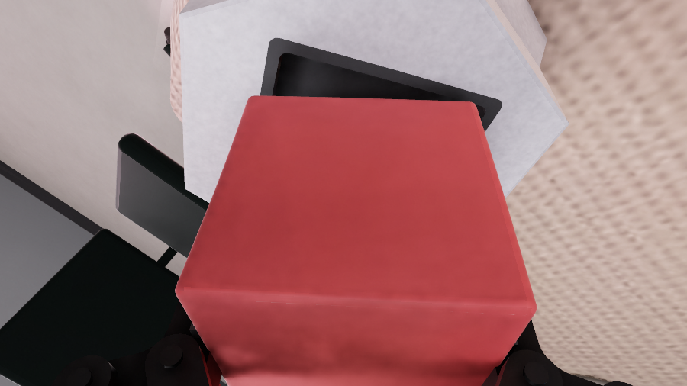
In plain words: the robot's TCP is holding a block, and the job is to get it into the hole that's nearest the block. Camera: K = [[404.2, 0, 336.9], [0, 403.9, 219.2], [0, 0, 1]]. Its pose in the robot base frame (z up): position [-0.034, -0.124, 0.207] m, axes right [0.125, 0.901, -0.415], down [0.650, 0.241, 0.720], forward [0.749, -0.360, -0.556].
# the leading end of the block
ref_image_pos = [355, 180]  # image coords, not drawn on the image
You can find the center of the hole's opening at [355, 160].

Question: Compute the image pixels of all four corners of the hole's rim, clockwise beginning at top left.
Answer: [278, 49], [488, 108], [406, 234], [254, 201]

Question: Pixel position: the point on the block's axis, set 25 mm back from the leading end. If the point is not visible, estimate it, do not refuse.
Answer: [354, 232]

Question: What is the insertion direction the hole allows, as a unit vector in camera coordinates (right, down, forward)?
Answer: [0.05, -0.76, 0.65]

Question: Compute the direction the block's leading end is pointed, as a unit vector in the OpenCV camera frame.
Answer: [0.05, -0.75, 0.66]

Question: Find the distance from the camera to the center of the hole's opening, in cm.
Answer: 16.9 cm

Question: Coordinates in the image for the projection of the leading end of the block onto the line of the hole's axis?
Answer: [354, 192]

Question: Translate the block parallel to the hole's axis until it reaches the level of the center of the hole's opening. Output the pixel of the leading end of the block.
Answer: [356, 148]

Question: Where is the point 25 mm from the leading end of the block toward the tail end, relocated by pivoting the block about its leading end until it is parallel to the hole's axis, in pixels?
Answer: [354, 233]

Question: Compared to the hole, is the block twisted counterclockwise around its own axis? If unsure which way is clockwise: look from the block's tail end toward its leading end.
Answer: yes

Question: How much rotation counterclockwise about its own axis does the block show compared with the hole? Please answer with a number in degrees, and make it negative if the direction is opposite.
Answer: 15

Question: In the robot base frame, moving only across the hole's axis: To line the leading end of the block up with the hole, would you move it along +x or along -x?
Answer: +x

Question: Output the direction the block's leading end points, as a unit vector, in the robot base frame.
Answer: [0.02, -0.37, -0.93]

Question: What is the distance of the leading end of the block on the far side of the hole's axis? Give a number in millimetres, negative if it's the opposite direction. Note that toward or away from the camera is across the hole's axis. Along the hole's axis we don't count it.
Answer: -6

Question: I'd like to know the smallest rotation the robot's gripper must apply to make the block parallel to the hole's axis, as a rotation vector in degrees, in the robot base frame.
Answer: [0, 1, 0]

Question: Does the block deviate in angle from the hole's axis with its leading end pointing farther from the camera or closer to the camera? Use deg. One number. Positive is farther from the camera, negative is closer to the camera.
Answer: 1

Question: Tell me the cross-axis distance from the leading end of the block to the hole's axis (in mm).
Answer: 6
